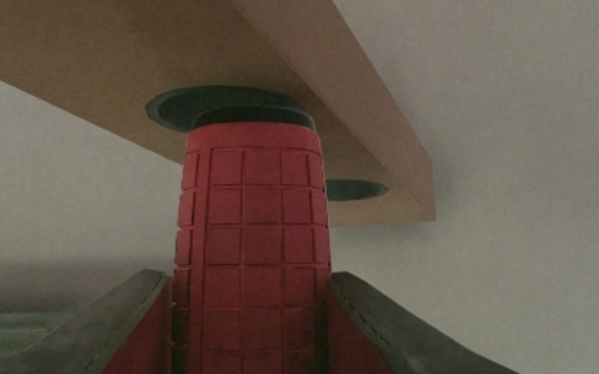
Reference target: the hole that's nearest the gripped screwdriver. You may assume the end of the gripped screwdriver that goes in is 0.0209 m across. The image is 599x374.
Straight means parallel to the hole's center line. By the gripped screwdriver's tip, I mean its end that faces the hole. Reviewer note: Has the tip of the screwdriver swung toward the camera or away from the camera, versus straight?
The tip has swung 7.1° toward the camera.
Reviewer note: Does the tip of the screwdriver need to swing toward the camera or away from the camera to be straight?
The tip needs to swing 7.1° away from the camera.
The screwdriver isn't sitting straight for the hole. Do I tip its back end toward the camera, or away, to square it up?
Toward
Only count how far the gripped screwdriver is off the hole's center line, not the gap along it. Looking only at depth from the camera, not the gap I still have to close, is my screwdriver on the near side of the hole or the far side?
It's on the near side.
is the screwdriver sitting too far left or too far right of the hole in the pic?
too far right
